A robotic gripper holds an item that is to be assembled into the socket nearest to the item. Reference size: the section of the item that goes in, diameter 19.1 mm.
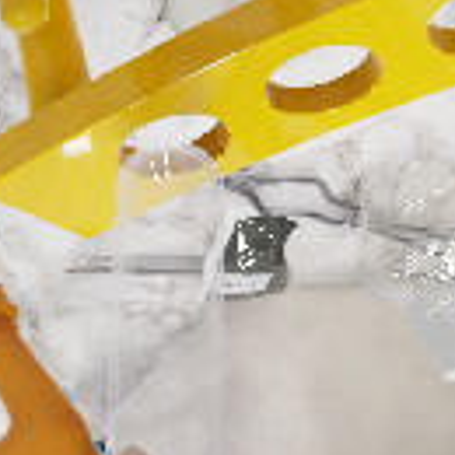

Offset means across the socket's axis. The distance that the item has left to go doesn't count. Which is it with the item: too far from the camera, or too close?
Too close to the camera, 9 mm.
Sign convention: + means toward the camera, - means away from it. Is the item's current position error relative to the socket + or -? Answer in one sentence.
The error is +.
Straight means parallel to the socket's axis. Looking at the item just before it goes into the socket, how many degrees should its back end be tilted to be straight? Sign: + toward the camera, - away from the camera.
+5°
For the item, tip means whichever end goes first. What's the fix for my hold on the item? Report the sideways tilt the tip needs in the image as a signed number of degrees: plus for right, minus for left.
-14°
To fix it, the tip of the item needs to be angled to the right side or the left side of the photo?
It needs to be angled to the left side.
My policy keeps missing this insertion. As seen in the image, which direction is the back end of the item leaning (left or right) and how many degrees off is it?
Left, 14 degrees
